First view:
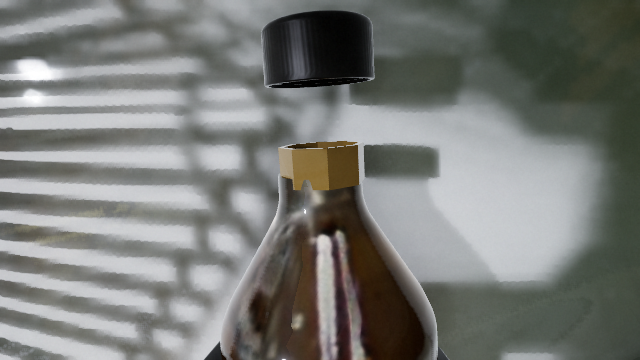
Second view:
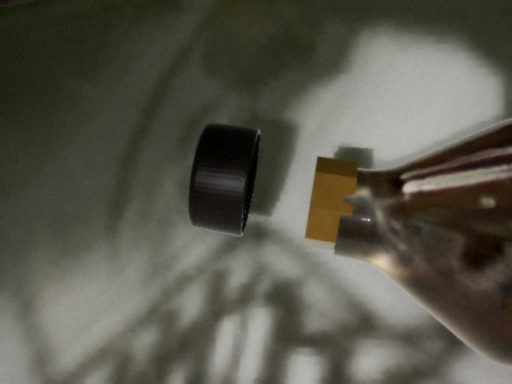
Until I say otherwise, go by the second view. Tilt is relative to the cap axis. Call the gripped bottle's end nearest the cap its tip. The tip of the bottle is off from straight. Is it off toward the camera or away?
away
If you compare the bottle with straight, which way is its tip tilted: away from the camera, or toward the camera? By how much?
Away from the camera, 2 degrees
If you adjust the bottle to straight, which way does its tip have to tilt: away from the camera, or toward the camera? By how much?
Toward the camera, 2 degrees
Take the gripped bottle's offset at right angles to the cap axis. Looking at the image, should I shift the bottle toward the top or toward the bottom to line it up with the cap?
Shift it toward the top of the image.
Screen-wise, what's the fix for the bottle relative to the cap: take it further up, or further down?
Take it further up on the screen.
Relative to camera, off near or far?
Far
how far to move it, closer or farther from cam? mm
closer, 2.5 mm
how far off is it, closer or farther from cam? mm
farther, 2.5 mm
